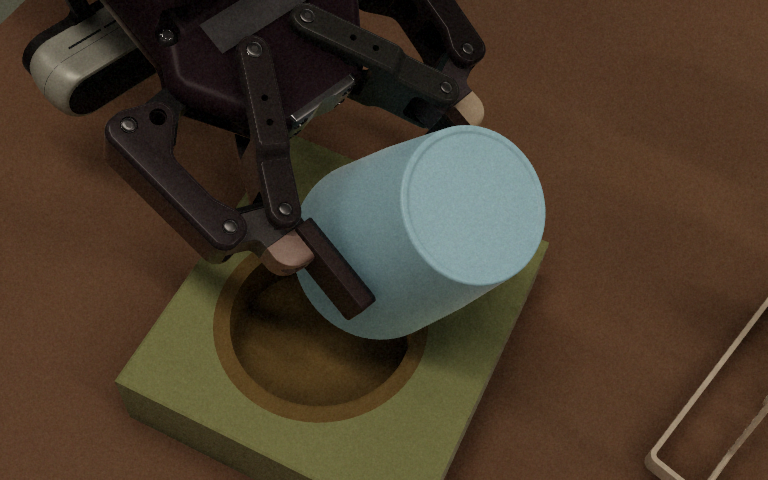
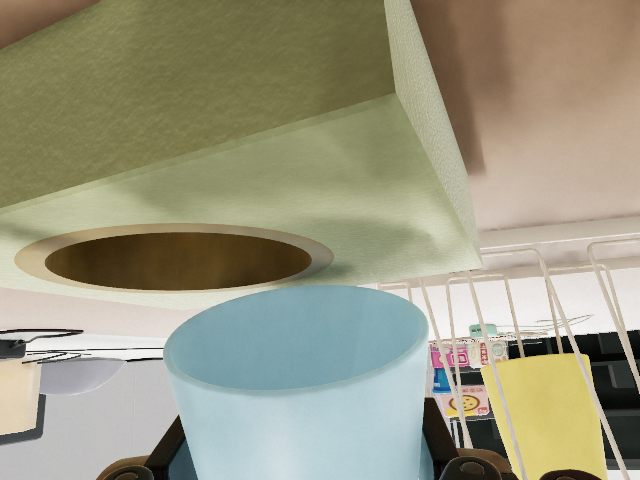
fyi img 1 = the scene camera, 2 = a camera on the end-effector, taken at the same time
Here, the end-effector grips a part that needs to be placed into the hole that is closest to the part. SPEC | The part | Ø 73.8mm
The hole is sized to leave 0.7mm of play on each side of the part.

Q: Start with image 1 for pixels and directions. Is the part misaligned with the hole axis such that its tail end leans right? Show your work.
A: Leading end at [378, 249]
50 mm back along its center line: [429, 224]
If it were straight, that would be at [385, 176]
The difference has a component of 46.5 px right
At about 2.77 px/mm, that's 46.5 / 2.77 = 16.8 mm
Its tail end leans asin(16.8 / 50) = 20° that way, so its leading end points left
Answer: yes
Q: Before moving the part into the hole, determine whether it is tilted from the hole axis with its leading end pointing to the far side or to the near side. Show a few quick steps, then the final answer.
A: Leading end at [378, 249]
50 mm back along its center line: [429, 224]
If it were straight, that would be at [385, 176]
The difference has a component of 36.9 px to the near side
At about 2.28 px/mm, that's 36.9 / 2.28 = 16.2 mm
Its tail end leans asin(16.2 / 50) = 19° that way, so its leading end points to the far side
Answer: far side
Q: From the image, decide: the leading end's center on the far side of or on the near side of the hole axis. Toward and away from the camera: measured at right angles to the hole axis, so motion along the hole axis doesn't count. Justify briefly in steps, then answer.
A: Image 1: leading end at [378, 249], hole at [321, 320]
Image 2: leading end at [296, 324], hole at [187, 268]
Let g be the gap along the axis, d the offset away from image 1's camera, and s the offset to the right in image 1
s ≈ 21.4 mm
In image 1 it looks 28.8 mm out along the axis: 0.46 g + 0.89 d - 0.05 s = 28.8
In image 2 it looks 16.2 mm out along the axis: 0.98 g - 0.2 d + 0.1 s = 16.2
Solving: g = 19.2 mm, d = 23.7 mm
Answer: far side
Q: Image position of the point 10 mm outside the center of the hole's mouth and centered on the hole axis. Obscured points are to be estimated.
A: [321, 308]
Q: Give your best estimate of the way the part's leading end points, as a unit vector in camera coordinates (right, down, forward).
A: [-0.38, 0.18, 0.91]
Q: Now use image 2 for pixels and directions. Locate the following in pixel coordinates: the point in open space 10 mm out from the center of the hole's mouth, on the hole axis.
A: [187, 301]
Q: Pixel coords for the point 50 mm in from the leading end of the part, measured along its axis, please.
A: [312, 476]
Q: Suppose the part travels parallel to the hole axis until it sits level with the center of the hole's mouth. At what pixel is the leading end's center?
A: [292, 259]
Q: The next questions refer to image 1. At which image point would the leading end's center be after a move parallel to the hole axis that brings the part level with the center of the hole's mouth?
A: [375, 272]
